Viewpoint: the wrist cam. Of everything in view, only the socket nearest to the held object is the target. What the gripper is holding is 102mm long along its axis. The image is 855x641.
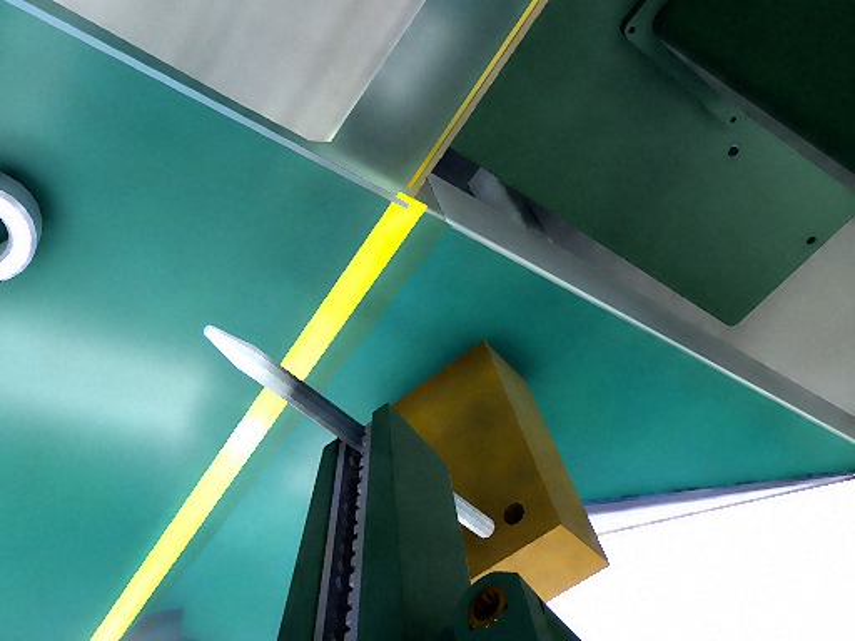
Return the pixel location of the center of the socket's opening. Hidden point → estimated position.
(513, 513)

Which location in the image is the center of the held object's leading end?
(488, 529)

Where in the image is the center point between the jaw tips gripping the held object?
(386, 465)

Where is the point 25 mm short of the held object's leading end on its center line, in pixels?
(436, 492)

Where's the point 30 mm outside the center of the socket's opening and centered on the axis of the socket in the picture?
(451, 465)

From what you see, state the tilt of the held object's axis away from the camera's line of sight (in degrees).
39.1

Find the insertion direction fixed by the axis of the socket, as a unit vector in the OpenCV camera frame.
[0.59, 0.56, 0.59]

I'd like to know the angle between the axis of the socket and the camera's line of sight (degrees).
39.5

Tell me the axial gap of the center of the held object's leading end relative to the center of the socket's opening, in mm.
0.8

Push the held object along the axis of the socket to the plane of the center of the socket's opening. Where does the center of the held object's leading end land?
(489, 530)

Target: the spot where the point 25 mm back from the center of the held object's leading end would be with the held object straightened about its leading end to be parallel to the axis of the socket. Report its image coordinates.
(435, 491)

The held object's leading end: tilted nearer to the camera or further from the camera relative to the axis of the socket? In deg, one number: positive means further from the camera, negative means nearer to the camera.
1.3

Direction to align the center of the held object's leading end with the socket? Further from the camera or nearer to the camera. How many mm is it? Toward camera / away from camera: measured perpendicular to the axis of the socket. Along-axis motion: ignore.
3.6 mm nearer

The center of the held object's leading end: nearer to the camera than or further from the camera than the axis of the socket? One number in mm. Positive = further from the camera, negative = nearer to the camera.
3.6
